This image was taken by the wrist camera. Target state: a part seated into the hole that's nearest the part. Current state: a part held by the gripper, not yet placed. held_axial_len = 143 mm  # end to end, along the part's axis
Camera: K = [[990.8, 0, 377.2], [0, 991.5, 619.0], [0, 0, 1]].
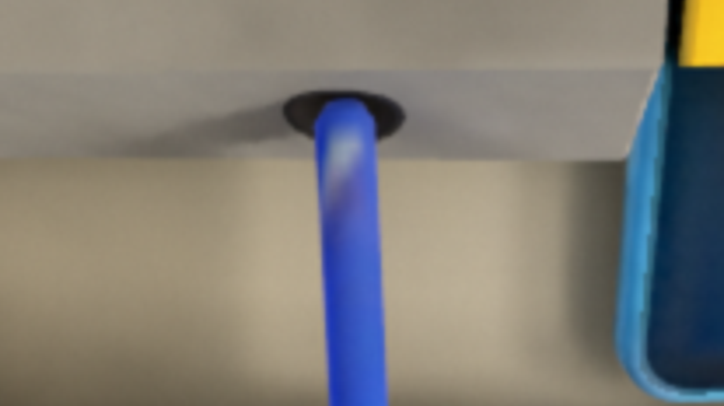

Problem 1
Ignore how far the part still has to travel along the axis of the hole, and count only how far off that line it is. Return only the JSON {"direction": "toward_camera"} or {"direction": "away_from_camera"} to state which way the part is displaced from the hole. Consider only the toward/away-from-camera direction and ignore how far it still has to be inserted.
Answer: {"direction": "toward_camera"}

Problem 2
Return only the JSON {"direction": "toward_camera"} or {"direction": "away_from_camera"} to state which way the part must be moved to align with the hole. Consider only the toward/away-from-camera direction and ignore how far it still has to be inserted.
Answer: {"direction": "away_from_camera"}

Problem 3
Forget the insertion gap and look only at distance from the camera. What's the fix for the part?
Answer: Move it away from the camera.

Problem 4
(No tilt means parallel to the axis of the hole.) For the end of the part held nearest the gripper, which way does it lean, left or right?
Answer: right

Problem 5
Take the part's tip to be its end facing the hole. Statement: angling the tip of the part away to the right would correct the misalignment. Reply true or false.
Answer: true

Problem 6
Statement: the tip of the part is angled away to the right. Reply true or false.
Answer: false
